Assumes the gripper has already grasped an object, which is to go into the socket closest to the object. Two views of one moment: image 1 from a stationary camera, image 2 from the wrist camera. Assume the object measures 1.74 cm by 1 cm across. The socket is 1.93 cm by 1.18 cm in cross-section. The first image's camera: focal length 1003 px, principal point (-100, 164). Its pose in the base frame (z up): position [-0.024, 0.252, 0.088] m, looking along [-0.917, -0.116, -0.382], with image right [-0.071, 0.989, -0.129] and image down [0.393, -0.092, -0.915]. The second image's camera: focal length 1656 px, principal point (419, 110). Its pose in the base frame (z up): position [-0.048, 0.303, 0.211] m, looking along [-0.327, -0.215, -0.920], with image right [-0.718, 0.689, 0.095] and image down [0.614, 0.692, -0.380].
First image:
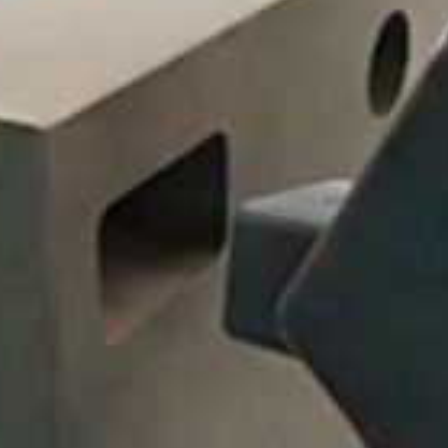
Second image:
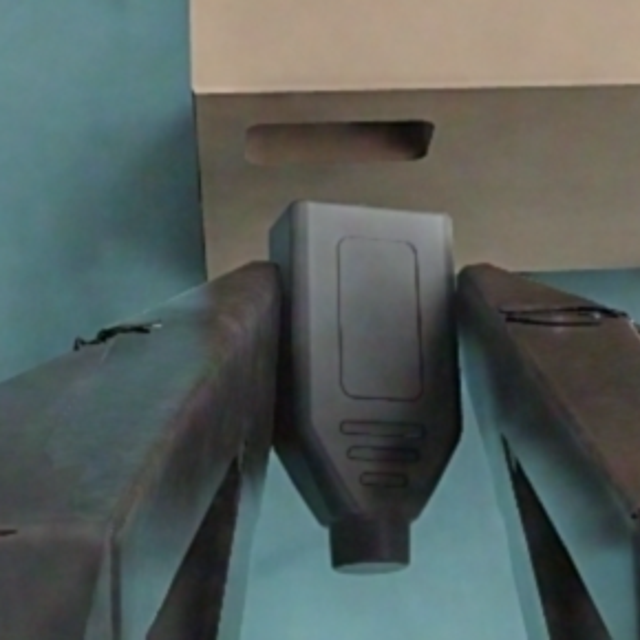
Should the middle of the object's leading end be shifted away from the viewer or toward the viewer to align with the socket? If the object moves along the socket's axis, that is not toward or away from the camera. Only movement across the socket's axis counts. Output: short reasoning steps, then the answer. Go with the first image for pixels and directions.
The first image: leading end at (278, 253), socket at (168, 233)
The second image: leading end at (359, 218), socket at (338, 143)
Let g be the gap along the axis, d the offset away from the first image's camera, and s the offset downward in the first image
s ≈ -0.6 mm
In the first image it looks 8.0 mm out along the axis: 0.89 g + 0.46 d = 8.0
In the second image it looks 1.7 mm across the axis (right is positive): 0.82 d - 0.57 s = 1.7
Solving: g = 8.1 mm, d = 1.7 mm
Answer: Toward
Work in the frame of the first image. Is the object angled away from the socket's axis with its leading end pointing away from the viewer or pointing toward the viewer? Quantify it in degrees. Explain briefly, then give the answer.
Leading end at (278, 253)
10 mm back along its center line: (419, 285)
If it were straight, that would be at (420, 289)
The difference has a component of 1.8 px toward the viewer
At about 4.25 px/mm, that's 1.8 / 4.25 = 0.4 mm
Its back end leans asin(0.4 / 10) = 2° that way, so its leading end points away from the viewer
Answer: Away, 2°
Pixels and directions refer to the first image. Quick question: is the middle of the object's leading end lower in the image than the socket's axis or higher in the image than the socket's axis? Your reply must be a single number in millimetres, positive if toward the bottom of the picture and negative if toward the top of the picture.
-0.6
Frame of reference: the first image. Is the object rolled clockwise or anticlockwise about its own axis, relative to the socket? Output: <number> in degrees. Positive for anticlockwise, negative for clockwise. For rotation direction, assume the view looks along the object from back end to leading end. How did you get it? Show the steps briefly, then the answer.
Across its leading end, its midline runs from (271, 317) to (285, 188)
Matched to the socket, that would run from (280, 311) to (276, 192)
So it's rolled about 15° clockwise
Answer: -15
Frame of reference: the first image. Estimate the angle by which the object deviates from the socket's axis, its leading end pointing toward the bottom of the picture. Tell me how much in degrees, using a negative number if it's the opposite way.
+1
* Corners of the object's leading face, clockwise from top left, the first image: (226, 202), (335, 176), (322, 296), (212, 342)
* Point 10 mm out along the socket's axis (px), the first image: (292, 265)
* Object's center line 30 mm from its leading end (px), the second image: (369, 513)
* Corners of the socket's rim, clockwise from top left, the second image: (245, 124), (437, 119), (425, 160), (245, 165)
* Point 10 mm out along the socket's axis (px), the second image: (343, 234)
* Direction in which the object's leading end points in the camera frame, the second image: [-0.05, -0.91, 0.42]
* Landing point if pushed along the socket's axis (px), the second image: (355, 143)
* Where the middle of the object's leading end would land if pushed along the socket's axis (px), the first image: (180, 228)
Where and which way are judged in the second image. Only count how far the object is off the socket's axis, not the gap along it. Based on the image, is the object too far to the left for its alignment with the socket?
No
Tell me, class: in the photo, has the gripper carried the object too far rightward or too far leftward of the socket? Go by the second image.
It has carried it too far rightward.
